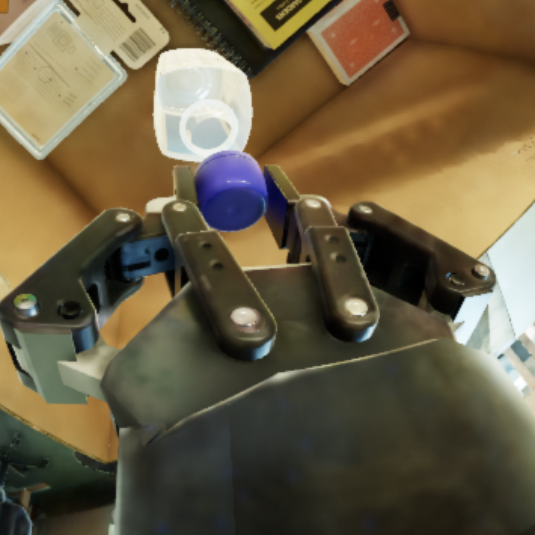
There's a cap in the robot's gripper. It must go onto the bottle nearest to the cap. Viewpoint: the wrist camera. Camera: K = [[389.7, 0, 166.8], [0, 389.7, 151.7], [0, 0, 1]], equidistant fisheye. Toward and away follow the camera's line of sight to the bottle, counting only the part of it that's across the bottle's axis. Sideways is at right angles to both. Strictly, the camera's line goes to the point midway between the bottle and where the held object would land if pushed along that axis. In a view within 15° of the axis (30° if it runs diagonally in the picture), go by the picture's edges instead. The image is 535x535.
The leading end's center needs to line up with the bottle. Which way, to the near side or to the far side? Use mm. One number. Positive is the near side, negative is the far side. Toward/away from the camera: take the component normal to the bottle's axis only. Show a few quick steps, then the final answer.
Leading end at (227, 176), bottle at (213, 138)
Gap along the axis ≈ 31.5 mm
Pushed straight on, it lands at (217, 151)
Its miss has a component of 13.8 px to the far side
Scale that way ≈ 1.79 px/mm
Offset = 13.8 / 1.79 = 7.7 mm
=> 7.7
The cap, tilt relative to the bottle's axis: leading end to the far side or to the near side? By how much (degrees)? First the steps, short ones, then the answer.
Leading end at (227, 176)
20 mm back along its center line: (233, 206)
If it were straight, that would be at (234, 196)
The difference has a component of 9.9 px to the far side
At about 2.12 px/mm, that's 9.9 / 2.12 = 4.7 mm
Its tail end leans asin(4.7 / 20) = 14° that way, so its leading end points to the near side
=> 14° to the near side
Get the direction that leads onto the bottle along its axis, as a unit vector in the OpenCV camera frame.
[-0.02, -0.35, 0.94]
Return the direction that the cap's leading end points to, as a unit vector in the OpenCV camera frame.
[-0.01, -0.58, 0.82]
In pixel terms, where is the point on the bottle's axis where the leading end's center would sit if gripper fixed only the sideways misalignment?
(221, 161)
